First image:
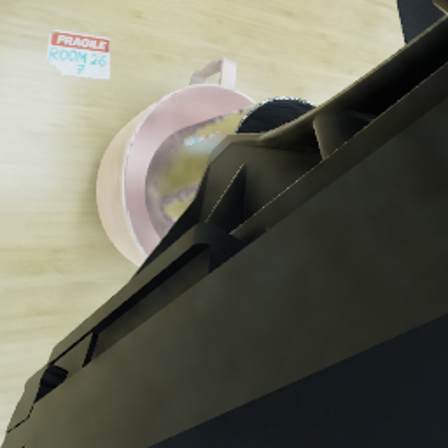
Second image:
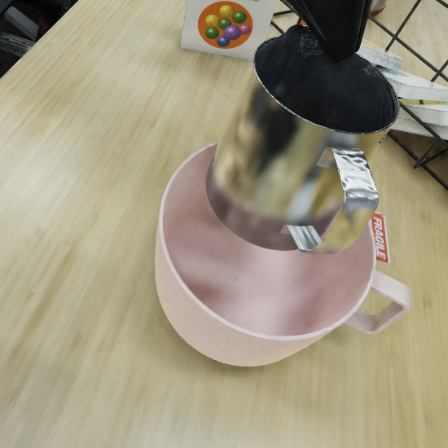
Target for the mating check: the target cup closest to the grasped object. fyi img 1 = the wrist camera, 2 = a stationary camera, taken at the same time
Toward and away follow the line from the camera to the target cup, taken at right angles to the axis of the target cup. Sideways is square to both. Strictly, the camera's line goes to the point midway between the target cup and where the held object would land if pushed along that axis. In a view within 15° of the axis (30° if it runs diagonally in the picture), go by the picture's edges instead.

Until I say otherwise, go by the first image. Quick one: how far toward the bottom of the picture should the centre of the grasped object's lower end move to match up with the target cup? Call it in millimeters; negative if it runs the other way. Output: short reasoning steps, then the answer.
Leading end at (205, 189), target cup at (220, 181)
Gap along the axis ≈ 5.5 mm
Pushed straight in, it lands at (200, 189)
Its miss has a component of 6.4 px toward the bottom of the picture
Scale that way ≈ 1.73 px/mm
Offset = 6.4 / 1.73 = 3.7 mm
=> -3.7

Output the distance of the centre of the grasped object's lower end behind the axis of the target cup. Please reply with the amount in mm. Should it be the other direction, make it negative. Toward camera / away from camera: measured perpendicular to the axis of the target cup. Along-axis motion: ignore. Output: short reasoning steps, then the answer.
The first image: leading end at (205, 189), target cup at (220, 181)
The second image: leading end at (269, 193), target cup at (271, 220)
Let g be the gap along the axis, d the offset away from the first image's camera, and s the offset downward in the first image
s ≈ 3.7 mm
In the first image it looks -9.3 mm out along the axis: 0.53 g + 0.85 d - 0.01 s = -9.3
In the second image it looks 12.9 mm out along the axis: 0.57 g - 0.76 d - 0.31 s = 12.9
Solving: g = 5.5 mm, d = -14.3 mm
=> -14.3

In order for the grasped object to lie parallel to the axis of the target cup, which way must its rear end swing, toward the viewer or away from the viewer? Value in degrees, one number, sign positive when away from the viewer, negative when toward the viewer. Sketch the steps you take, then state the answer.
If it were straight, the grasped object would be seen about 30° from end-on
It's seen about 27° from end-on
Its rear end leans 30 - 27 = 3° toward the viewer, so its leading end points away from the viewer
=> 3

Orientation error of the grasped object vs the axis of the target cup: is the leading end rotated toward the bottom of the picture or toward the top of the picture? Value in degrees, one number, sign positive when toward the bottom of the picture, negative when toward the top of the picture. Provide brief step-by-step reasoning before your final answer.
Leading end at (205, 189)
10 mm back along its center line: (213, 188)
If it were straight, that would be at (214, 188)
The difference has a component of 0.3 px toward the top of the picture
At about 1.87 px/mm, that's 0.3 / 1.87 = 0.2 mm
Its rear end leans asin(0.2 / 10) = 1° that way, so its leading end points toward the bottom of the picture
=> 1
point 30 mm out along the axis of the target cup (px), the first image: (249, 178)
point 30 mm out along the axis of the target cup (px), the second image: (288, 191)
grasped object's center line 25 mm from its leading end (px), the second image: (283, 165)
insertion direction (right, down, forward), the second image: [-0.23, 0.64, 0.73]
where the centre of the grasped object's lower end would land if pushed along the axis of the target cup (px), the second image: (266, 198)
